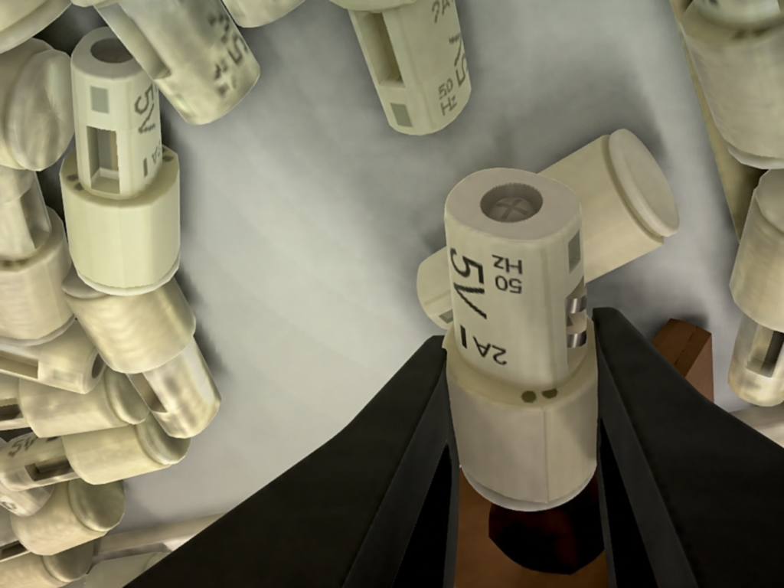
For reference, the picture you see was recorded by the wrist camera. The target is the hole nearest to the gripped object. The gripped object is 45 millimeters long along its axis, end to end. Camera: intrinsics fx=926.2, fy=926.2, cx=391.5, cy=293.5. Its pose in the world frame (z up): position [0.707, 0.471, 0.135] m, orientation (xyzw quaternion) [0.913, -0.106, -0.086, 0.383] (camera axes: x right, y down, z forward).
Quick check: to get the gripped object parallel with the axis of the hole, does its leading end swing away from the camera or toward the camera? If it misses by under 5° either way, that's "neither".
neither
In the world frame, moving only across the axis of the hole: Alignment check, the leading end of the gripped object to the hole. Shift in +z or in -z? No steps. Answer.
-z
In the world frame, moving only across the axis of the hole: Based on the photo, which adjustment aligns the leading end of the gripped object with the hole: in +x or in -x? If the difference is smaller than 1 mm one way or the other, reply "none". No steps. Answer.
-x
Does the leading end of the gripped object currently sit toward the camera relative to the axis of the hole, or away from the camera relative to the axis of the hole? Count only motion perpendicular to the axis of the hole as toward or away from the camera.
Toward
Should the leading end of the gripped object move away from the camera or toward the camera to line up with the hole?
Away
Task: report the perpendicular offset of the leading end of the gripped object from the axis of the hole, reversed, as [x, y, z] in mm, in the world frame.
[-1.4, 0.0, -10.9]
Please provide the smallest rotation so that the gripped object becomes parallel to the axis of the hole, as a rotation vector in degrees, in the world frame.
[2, 0, 7]
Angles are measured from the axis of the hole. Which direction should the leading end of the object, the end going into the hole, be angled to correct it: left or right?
right
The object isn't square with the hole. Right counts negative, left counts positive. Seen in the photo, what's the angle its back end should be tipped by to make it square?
7.1°
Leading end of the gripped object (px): [528, 455]
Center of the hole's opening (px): [550, 517]
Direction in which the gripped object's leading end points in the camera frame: [0.14, 0.72, 0.68]
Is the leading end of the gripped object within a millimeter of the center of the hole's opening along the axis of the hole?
No
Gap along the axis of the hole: 35.0 mm
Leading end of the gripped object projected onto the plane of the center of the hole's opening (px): [561, 575]
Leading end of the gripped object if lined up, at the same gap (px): [516, 394]
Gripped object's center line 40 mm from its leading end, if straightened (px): [470, 249]
